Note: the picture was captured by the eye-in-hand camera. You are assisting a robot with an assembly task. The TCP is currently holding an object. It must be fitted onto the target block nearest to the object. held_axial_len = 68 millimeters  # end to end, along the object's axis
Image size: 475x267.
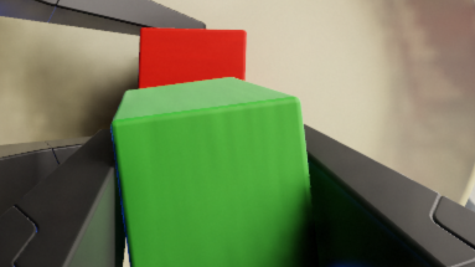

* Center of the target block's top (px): [190, 82]
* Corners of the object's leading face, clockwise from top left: [124, 90], [233, 76], [246, 186], [138, 200]
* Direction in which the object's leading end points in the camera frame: [0.01, -0.08, 1.00]
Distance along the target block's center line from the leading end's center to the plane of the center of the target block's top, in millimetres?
Unclear when looking along the axis: about 13 to 32 mm. A look from the side would help.
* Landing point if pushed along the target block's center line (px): [189, 133]
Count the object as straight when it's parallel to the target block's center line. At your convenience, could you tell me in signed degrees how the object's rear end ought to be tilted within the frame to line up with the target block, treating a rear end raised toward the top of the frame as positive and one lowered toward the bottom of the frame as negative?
+4.8°
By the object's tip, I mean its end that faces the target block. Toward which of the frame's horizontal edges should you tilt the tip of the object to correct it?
Toward the bottom edge
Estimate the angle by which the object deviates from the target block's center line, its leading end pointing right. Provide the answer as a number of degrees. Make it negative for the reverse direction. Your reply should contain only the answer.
-6.1
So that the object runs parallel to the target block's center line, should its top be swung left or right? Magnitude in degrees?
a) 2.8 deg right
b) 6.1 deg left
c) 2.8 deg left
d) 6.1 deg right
b
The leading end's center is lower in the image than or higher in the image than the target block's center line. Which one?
Lower
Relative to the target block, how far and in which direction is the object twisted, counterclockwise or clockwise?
It's twisted 9.1° counterclockwise.
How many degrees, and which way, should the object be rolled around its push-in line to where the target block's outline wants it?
9.1° clockwise.
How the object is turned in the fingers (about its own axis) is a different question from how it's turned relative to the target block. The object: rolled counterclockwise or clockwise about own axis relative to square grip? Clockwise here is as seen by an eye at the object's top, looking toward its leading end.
Counterclockwise
